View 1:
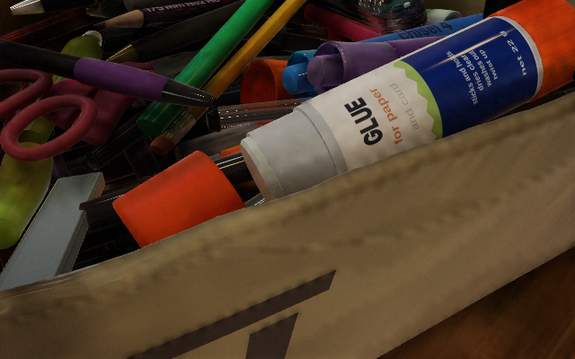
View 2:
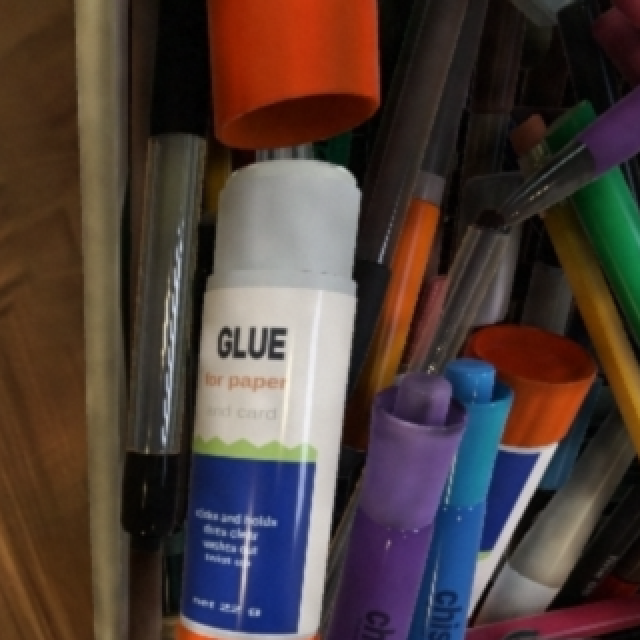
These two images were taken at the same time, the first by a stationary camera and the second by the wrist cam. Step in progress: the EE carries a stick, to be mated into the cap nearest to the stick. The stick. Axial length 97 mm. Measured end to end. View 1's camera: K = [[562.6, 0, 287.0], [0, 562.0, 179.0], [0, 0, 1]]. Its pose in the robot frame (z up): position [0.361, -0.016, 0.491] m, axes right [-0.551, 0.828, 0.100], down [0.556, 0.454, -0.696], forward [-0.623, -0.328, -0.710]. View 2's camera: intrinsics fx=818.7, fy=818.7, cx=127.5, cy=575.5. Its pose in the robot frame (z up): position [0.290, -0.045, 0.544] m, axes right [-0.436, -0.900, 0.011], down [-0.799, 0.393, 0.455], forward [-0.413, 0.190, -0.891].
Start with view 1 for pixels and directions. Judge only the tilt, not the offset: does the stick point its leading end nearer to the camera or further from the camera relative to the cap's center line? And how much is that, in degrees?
further, 6°

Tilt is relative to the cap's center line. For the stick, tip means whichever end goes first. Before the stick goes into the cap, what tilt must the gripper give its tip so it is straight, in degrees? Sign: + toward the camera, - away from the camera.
+6°

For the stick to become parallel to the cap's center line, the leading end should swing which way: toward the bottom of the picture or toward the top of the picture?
down

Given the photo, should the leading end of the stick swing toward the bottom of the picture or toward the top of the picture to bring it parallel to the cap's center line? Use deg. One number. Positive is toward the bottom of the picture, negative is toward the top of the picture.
7
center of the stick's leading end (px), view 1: (257, 179)
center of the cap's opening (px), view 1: (227, 194)
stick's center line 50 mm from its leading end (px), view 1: (418, 96)
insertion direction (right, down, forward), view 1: [-0.79, 0.55, -0.26]
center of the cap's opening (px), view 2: (296, 123)
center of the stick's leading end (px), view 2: (290, 177)
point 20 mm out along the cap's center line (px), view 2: (303, 246)
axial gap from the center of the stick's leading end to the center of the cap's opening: 8.5 mm
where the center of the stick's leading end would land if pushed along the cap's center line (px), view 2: (287, 124)
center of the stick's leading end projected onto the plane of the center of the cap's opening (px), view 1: (230, 198)

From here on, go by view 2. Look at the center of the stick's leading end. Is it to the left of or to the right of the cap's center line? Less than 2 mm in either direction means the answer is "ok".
ok

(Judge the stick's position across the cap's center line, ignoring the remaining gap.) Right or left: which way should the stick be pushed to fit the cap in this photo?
It should be pushed to the right.
